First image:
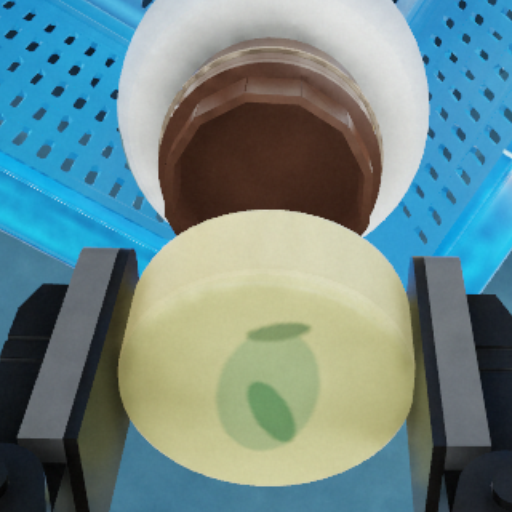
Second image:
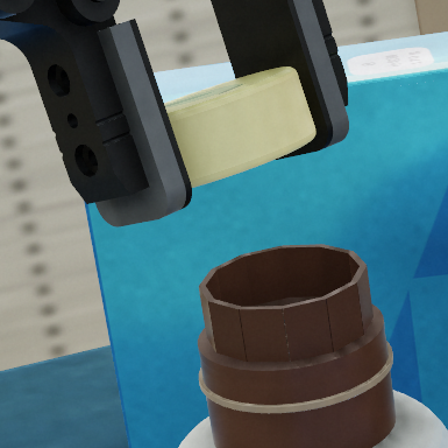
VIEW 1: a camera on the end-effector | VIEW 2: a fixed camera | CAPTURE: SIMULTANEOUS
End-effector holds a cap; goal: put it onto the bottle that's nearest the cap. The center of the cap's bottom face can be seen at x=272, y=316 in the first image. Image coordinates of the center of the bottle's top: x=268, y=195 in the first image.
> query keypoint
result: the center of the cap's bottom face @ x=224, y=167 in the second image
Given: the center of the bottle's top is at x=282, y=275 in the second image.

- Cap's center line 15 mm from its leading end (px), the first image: x=267, y=391
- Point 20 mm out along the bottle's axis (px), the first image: x=264, y=241
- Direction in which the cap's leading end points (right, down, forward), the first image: [-0.04, -0.58, 0.81]
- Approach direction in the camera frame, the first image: [-0.07, -0.34, 0.94]
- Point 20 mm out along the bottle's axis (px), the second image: x=268, y=182
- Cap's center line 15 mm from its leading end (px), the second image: x=200, y=97
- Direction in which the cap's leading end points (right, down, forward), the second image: [0.32, 0.94, 0.11]
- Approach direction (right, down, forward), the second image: [0.15, 0.93, 0.33]
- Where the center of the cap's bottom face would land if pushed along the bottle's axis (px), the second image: x=240, y=269
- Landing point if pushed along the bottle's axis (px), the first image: x=275, y=257

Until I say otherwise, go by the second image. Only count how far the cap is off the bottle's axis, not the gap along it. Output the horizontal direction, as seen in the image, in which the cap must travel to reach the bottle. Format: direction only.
right

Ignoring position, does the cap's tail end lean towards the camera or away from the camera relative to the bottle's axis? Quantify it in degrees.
Away, 12°

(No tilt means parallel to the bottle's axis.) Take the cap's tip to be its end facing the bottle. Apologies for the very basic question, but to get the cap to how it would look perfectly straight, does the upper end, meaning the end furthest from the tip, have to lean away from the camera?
No

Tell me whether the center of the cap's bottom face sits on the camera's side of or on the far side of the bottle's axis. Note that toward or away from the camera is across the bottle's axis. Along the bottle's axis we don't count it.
Far side

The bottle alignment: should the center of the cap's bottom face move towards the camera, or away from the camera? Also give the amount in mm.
Towards, 7.0 mm

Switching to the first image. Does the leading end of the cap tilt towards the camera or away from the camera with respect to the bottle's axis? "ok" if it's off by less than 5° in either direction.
Towards

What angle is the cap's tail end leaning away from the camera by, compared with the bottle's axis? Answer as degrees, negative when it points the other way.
16
